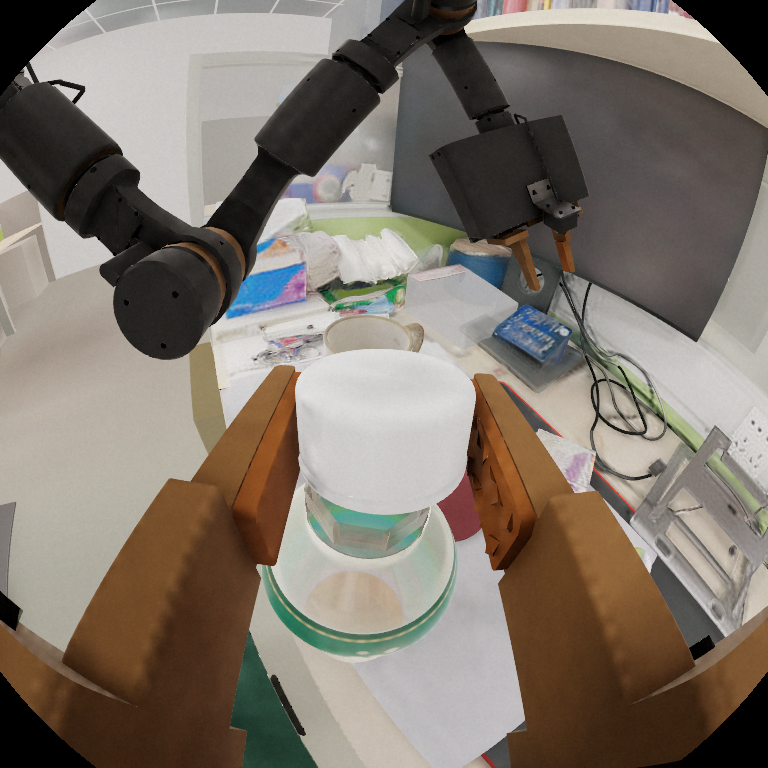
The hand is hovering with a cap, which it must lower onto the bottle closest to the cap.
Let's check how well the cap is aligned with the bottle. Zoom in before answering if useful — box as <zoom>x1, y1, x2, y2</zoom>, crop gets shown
<zoom>260, 360, 520, 620</zoom>
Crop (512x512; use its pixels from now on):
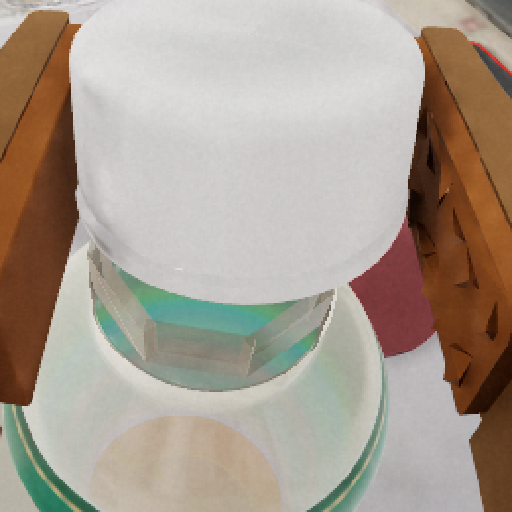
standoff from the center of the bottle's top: 4.4 mm
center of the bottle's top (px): (216, 232)
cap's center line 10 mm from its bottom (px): (245, 95)
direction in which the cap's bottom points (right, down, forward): [-0.04, 0.91, 0.42]
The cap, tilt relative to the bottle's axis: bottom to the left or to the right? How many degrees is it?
5 deg right
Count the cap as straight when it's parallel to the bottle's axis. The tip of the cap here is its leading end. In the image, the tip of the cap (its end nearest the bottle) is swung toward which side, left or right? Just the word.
right
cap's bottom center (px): (241, 188)
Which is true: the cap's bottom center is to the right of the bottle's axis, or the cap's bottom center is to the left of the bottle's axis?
right
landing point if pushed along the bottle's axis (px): (236, 215)
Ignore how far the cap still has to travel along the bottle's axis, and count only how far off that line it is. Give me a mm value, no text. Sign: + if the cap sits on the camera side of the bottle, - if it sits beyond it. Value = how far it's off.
-2.4
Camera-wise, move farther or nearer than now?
Nearer
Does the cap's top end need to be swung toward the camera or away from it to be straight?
The top end needs to be swung toward the camera.
